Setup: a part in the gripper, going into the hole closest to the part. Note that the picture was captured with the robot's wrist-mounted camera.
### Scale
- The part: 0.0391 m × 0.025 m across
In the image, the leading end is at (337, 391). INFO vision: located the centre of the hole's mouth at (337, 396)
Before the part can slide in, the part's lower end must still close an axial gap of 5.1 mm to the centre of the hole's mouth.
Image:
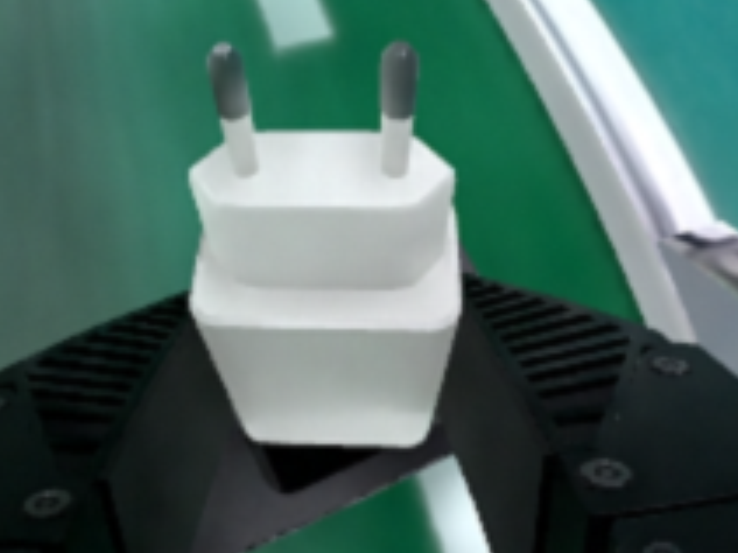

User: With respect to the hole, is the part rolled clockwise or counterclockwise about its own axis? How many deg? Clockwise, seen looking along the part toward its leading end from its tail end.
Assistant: Clockwise, 28 degrees
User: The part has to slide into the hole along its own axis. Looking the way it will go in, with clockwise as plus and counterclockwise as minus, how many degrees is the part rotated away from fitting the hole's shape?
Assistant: +28°
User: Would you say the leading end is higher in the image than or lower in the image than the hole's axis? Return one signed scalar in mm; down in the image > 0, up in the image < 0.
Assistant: 0
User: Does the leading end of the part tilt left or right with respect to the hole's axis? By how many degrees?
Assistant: Right, 1 degree
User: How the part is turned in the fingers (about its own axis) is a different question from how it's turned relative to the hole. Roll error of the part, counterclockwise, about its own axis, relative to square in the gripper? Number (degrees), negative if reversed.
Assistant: -5
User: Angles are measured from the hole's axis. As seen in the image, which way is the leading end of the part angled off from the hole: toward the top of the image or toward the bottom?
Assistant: bottom
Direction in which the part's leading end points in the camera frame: [0.04, 0.47, 0.88]
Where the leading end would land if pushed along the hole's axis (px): (337, 395)
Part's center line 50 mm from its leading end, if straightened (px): (331, 326)
